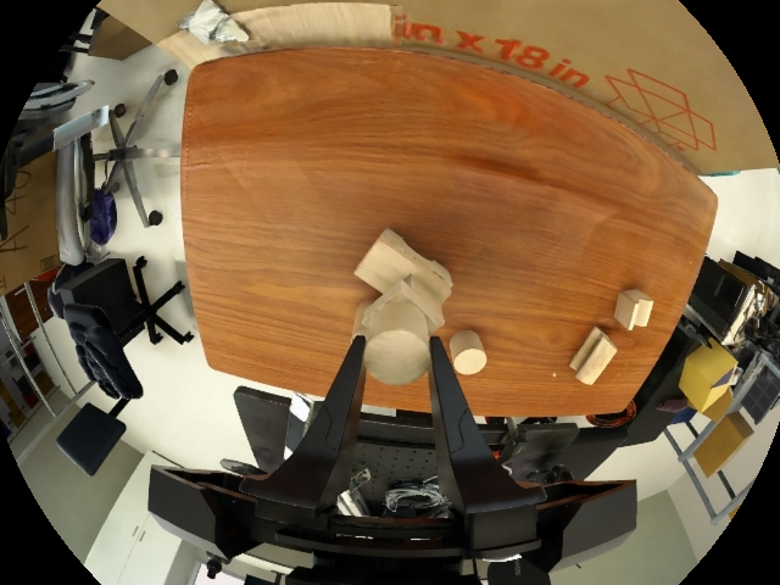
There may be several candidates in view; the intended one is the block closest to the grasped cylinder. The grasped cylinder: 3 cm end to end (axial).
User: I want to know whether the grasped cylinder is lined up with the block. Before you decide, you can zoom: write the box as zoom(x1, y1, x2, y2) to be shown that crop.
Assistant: zoom(330, 250, 460, 380)
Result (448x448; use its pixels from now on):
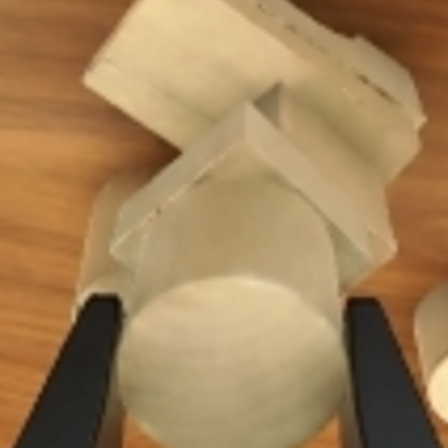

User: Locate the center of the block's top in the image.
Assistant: (240, 258)

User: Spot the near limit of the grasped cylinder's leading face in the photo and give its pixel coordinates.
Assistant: (242, 176)

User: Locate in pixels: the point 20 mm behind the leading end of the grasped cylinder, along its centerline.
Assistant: (234, 334)

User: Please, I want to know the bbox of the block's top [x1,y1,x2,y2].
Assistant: [105, 136, 375, 364]

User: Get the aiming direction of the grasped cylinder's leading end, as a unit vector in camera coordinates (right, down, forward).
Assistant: [0.05, -0.36, 0.93]

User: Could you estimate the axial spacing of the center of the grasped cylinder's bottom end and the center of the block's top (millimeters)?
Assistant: 2

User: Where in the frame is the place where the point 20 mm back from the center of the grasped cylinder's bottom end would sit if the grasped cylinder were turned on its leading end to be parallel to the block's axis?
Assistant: (233, 343)

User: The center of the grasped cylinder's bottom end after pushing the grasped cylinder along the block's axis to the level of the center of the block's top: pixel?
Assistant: (238, 255)

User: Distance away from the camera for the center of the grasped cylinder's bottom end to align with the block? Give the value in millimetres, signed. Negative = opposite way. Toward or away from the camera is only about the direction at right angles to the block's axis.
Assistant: 1

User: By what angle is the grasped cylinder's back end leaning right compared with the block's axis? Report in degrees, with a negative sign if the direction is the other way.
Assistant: 0

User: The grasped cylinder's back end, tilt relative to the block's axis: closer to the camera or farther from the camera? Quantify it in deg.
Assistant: 4° closer

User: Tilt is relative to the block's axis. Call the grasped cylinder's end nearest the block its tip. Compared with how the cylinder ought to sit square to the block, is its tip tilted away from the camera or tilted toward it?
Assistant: Away from the camera
